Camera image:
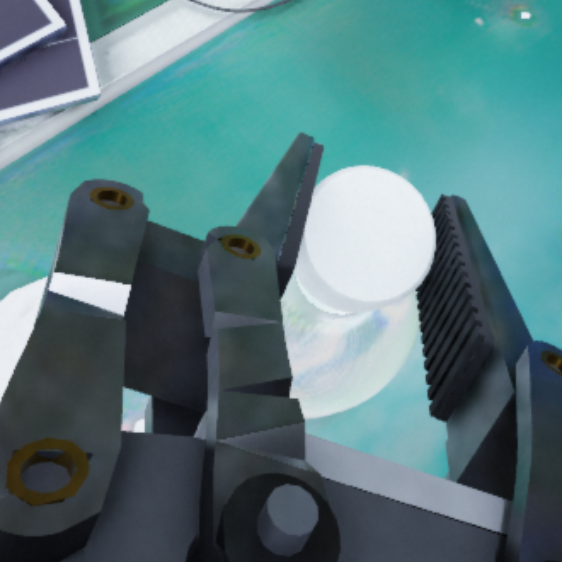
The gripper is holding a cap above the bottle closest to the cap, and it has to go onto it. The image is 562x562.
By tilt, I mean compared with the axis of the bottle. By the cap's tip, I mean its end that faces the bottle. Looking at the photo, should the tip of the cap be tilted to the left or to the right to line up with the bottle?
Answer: To the right.
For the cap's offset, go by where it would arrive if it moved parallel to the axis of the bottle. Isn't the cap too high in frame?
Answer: No
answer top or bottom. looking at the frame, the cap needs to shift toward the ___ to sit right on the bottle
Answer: top
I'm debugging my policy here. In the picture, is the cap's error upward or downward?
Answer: Downward
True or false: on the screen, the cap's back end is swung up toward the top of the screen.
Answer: False
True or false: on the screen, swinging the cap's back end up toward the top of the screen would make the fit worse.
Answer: False
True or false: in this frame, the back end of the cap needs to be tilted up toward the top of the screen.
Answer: True
